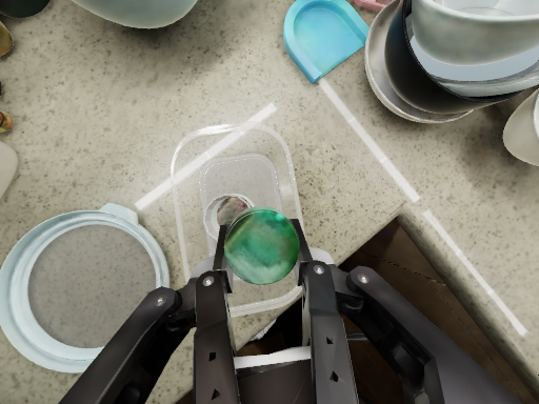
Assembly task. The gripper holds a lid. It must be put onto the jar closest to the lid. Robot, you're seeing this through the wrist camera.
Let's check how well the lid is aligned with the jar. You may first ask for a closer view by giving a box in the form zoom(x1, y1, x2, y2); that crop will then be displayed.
zoom(120, 100, 330, 310)
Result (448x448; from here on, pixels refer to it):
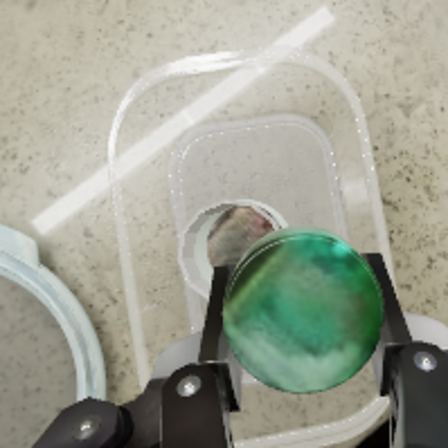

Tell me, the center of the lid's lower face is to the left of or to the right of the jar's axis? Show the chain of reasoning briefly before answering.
Leading end at (302, 295), jar at (231, 251)
Gap along the axis ≈ 19.0 mm
Pushed straight on, it lands at (301, 287)
Its miss has a component of 70.3 px right
Scale that way ≈ 2.96 px/mm
Offset = 70.3 / 2.96 = 23.8 mm
=> Right

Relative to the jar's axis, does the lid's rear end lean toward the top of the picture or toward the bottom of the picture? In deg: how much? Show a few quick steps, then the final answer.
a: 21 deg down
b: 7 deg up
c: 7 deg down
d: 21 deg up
Leading end at (302, 295)
10 mm back along its center line: (303, 306)
If it were straight, that would be at (302, 301)
The difference has a component of 4.8 px toward the bottom of the picture
At about 3.76 px/mm, that's 4.8 / 3.76 = 1.3 mm
Its rear end leans asin(1.3 / 10) = 7° that way, so its leading end points toward the top of the picture
=> c

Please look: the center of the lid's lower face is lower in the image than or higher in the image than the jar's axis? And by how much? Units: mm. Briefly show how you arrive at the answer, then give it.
Leading end at (302, 295), jar at (231, 251)
Gap along the axis ≈ 19.0 mm
Pushed straight on, it lands at (301, 287)
Its miss has a component of 35.8 px toward the bottom of the picture
Scale that way ≈ 2.94 px/mm
Offset = 35.8 / 2.94 = 12.2 mm
=> 12.2 mm lower

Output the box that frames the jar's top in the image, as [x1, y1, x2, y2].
[177, 199, 284, 304]

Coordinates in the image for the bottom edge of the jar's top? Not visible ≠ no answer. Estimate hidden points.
(231, 304)

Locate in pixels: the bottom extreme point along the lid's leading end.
(301, 364)

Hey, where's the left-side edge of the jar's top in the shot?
(177, 251)

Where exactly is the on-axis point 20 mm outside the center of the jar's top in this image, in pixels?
(219, 254)

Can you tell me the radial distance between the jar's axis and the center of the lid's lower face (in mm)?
26.7
